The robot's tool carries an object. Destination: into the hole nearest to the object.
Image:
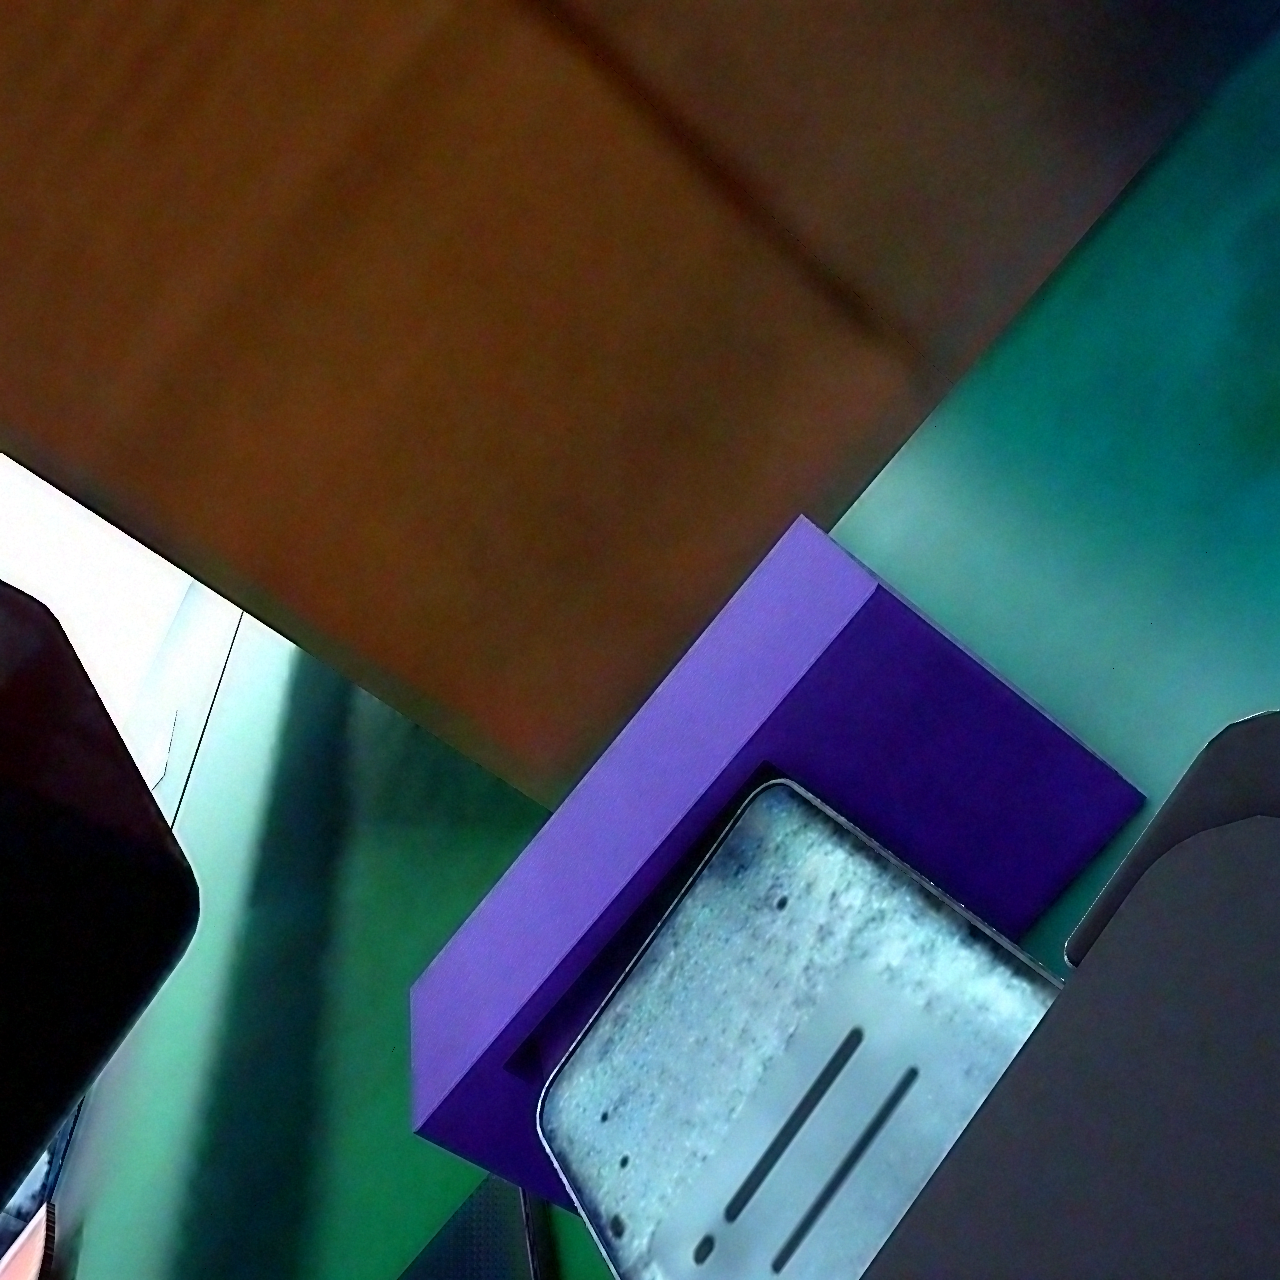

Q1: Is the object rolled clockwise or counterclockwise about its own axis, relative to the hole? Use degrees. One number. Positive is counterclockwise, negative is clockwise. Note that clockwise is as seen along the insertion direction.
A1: -1

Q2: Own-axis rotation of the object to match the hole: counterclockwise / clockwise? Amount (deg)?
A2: 1 degree counterclockwise

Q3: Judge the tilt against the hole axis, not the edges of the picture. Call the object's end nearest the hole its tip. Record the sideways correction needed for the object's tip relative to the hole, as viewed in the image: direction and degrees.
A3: Right, 14°

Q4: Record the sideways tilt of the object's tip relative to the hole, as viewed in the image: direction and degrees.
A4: Left, 14°

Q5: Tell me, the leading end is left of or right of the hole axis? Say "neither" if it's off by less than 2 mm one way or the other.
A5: neither

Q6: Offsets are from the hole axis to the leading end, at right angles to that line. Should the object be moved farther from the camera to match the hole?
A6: Yes
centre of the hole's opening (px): (649, 930)
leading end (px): (661, 945)
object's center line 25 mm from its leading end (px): (722, 1017)
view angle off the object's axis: 38 degrees
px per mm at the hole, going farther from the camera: 4.5
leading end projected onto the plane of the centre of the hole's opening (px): (652, 918)
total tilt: 14 degrees
